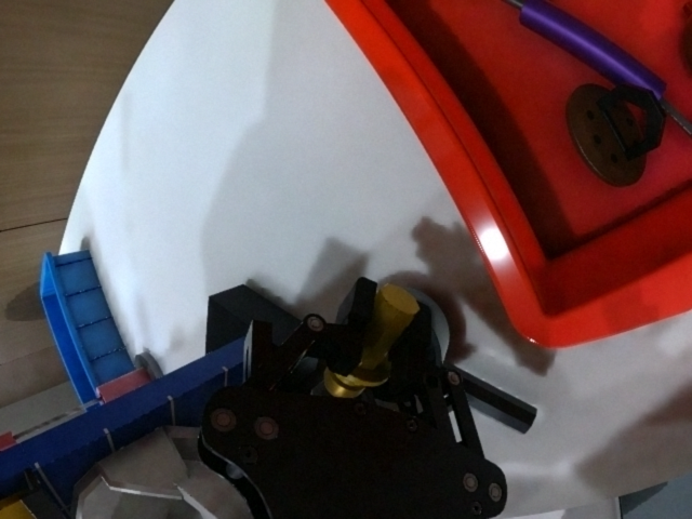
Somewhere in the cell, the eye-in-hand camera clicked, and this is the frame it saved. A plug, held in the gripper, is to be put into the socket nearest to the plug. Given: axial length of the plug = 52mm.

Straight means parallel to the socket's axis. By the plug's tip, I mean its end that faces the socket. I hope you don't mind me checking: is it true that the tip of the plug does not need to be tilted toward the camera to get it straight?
No
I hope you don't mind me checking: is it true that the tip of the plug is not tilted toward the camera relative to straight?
Yes
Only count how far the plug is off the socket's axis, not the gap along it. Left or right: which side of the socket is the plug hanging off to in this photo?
left
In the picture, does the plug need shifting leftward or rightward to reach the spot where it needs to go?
It needs shifting rightward.
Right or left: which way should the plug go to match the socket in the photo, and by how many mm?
Right, 4 mm
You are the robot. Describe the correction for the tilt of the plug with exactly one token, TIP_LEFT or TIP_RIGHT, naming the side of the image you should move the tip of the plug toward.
TIP_RIGHT
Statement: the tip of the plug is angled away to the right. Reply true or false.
false
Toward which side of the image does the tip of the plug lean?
Left
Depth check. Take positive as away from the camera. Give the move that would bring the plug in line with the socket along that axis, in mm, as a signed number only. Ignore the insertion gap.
+1
